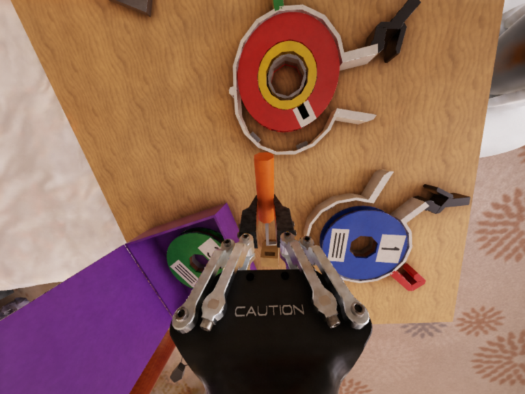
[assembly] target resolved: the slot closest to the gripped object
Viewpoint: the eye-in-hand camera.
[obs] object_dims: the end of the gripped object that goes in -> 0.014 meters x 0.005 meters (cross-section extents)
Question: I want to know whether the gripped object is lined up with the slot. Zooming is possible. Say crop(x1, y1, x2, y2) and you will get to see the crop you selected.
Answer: crop(190, 190, 290, 290)
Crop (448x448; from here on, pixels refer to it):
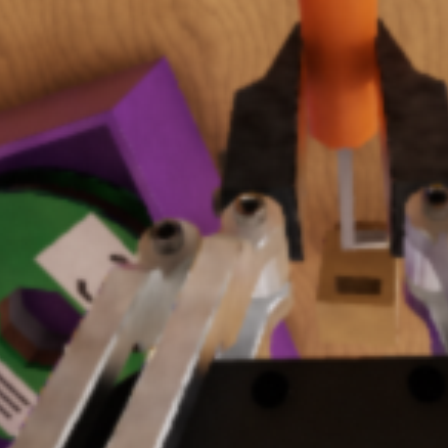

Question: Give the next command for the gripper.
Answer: Tilt the gripped object's rear end 2 degrees farther from the camera, pivoting on its leading end. Turn it 8 degrees clockwise, as seen from its rear end. Shift the gripped object 2.8 mm left and 3.0 mm farther from the camera. Then push it straight in.

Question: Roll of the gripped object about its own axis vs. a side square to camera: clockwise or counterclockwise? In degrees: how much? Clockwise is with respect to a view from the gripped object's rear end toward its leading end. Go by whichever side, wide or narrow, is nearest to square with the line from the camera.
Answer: Counterclockwise, 3 degrees

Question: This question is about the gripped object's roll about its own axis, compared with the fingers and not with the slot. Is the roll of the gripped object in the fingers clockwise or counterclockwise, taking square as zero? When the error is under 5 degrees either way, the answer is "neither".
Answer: neither
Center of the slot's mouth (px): (357, 285)
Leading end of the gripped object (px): (364, 242)
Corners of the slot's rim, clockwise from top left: (334, 275), (382, 278), (381, 295), (332, 292)
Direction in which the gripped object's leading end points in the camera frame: [0.05, 0.79, 0.62]
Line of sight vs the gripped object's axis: 35 degrees
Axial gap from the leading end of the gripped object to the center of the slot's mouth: 25.7 mm
